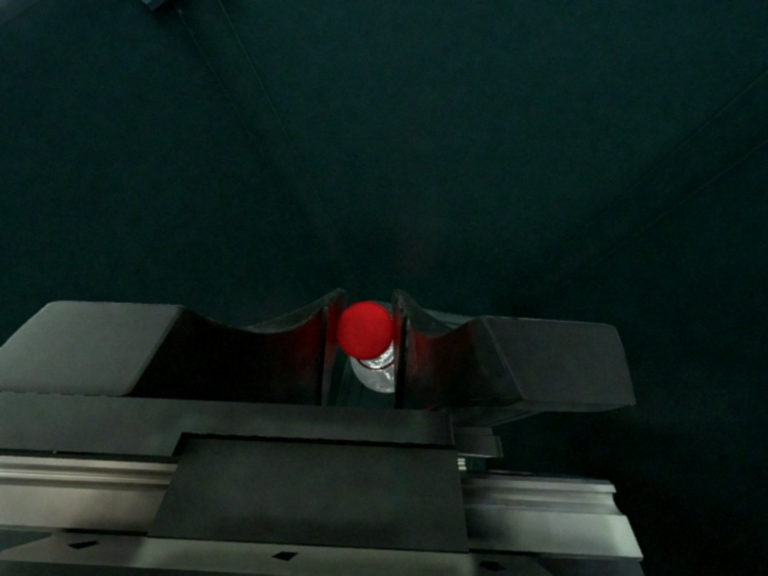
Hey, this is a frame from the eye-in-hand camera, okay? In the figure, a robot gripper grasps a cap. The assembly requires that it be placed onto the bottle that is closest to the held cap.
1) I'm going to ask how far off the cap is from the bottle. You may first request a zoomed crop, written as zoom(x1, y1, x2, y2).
zoom(300, 260, 420, 380)
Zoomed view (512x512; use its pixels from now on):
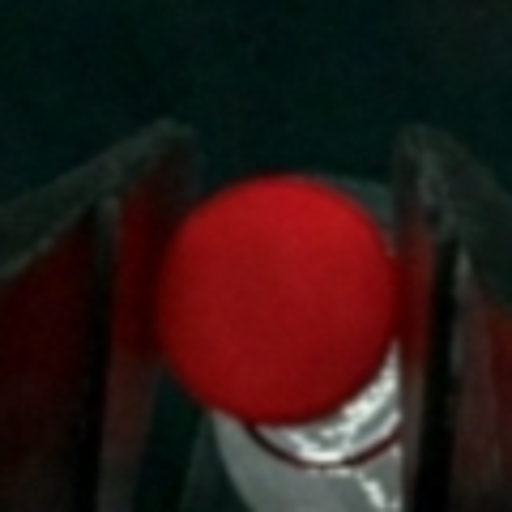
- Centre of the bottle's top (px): [312, 348]
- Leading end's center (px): [284, 309]
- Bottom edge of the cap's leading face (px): [282, 429]
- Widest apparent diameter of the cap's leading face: 234 px
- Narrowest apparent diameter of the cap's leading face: 226 px
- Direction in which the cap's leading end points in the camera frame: [0.01, 0.31, 0.95]
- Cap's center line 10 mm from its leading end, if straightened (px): [271, 294]
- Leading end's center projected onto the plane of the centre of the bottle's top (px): [288, 313]
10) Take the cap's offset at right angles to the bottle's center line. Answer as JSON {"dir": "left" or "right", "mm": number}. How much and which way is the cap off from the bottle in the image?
{"dir": "left", "mm": 3.5}
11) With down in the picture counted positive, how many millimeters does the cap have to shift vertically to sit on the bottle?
4.9 mm
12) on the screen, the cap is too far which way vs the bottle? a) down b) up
b
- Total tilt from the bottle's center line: 7°
